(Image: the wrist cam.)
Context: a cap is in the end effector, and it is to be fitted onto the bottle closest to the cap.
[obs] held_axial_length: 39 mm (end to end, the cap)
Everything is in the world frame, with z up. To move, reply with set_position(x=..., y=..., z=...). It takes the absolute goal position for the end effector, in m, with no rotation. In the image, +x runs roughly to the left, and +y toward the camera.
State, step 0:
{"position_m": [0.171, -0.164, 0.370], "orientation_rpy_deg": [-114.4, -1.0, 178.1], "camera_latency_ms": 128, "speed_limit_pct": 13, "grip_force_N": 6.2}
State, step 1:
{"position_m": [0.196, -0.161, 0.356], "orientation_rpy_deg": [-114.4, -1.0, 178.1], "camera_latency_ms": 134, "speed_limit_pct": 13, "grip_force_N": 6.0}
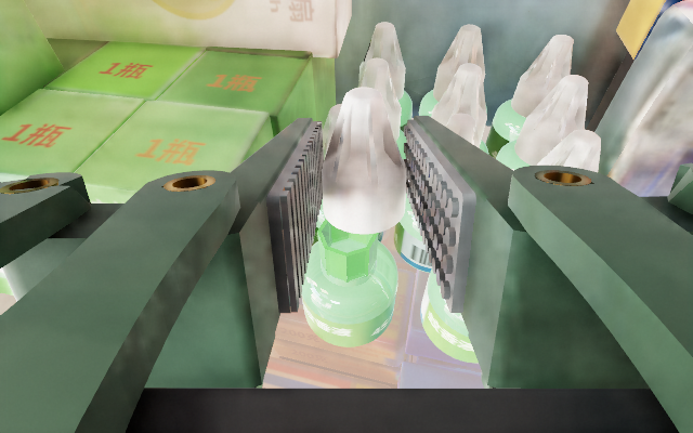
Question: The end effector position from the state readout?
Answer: [0.196, -0.161, 0.356]

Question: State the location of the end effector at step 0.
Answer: [0.171, -0.164, 0.370]

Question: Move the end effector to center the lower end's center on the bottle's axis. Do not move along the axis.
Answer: set_position(x=0.201, y=-0.161, z=0.356)

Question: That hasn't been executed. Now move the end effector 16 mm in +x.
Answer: set_position(x=0.212, y=-0.161, z=0.356)
